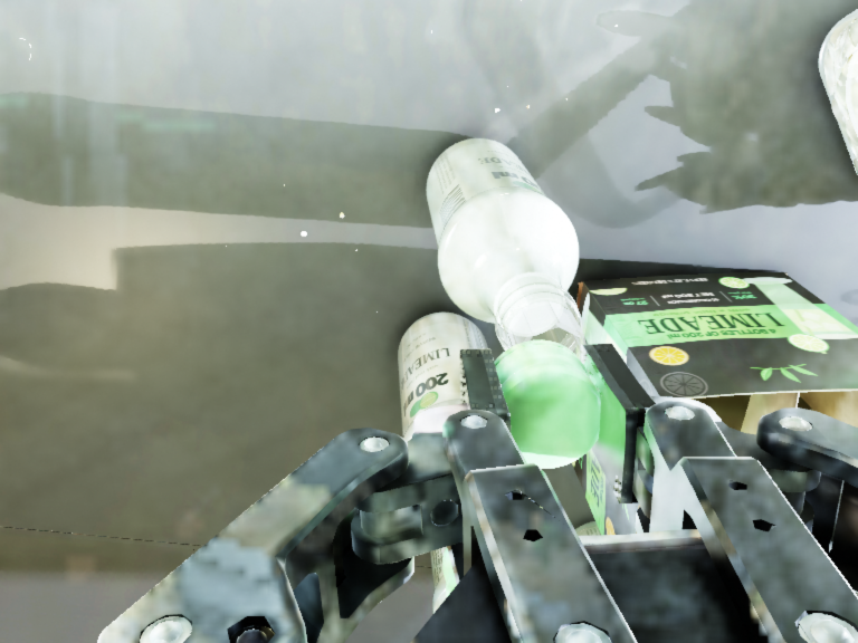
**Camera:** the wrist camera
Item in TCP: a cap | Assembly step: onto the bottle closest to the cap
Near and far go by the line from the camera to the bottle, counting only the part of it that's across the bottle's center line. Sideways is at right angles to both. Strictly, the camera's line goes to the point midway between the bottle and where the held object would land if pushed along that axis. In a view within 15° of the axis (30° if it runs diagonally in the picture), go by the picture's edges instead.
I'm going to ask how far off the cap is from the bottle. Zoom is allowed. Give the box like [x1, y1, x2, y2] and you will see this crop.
[400, 210, 660, 470]
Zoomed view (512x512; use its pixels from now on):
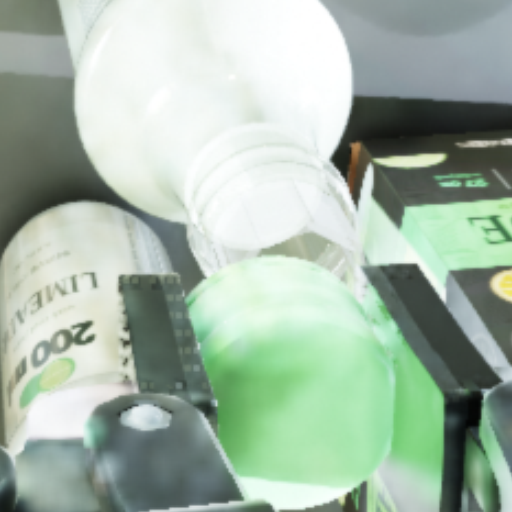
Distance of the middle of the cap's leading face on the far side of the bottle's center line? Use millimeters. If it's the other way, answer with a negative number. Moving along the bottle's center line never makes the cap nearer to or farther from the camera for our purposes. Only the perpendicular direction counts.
-5.6
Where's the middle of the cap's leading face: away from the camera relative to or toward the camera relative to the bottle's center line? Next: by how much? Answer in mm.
Toward, 5.6 mm
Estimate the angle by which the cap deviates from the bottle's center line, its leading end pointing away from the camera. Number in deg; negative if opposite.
6
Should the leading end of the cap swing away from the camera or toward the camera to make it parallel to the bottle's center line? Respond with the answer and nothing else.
Toward
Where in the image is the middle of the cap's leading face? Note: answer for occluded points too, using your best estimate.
[266, 346]
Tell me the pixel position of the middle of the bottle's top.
[299, 287]
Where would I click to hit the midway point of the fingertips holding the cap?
[260, 337]
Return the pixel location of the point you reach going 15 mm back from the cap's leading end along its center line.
[289, 408]
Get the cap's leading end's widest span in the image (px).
203 px
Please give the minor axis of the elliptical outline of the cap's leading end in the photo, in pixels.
176 px
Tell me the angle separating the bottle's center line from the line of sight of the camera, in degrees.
34°
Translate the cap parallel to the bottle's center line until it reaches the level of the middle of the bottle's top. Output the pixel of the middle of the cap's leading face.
[238, 274]
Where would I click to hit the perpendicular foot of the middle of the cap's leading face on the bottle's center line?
[332, 360]
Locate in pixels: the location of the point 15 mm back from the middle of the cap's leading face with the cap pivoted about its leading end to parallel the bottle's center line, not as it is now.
[293, 418]
